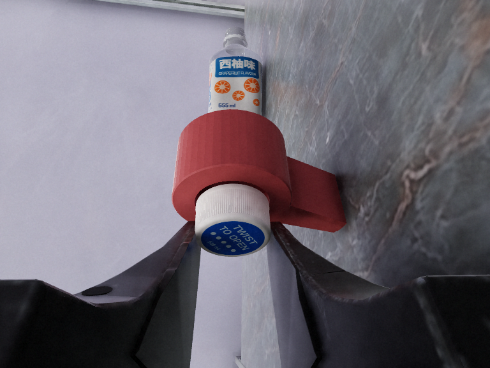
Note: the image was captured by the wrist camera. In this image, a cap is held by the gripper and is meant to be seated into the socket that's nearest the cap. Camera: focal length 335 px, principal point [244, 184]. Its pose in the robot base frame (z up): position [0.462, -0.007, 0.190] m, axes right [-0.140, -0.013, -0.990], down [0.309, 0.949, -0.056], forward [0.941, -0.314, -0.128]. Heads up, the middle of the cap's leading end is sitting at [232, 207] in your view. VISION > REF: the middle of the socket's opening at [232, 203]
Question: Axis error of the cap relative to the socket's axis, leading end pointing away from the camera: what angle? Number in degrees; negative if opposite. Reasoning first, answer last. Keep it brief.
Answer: If it were straight, the cap would be seen about 57° from end-on
It's seen about 53° from end-on
Its tail end leans 57 - 53 = 4° towards the camera, so its leading end points away from the camera
Answer: 4
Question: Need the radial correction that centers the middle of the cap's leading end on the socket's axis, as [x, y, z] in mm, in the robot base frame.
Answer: [0.1, 0.0, 0.1]
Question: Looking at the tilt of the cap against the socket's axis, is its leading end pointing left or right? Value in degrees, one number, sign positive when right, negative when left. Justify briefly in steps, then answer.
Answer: Leading end at [232, 207]
10 mm back along its center line: [232, 227]
If it were straight, that would be at [232, 228]
The difference has a component of 0.0 px left
At about 2.49 px/mm, that's 0.0 / 2.49 = 0.0 mm
Its tail end leans asin(0.0 / 10) = 0° that way
Answer: 0
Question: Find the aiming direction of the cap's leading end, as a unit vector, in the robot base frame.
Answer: [0.39, -0.92, -0.01]
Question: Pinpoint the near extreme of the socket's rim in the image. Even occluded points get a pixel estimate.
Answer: [232, 180]
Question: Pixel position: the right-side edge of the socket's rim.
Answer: [269, 202]
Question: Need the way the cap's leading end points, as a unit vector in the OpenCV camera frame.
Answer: [-0.03, -0.76, 0.65]
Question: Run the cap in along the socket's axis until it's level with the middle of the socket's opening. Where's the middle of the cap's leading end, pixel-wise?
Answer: [232, 203]
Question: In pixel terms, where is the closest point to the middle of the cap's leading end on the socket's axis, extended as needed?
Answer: [232, 207]
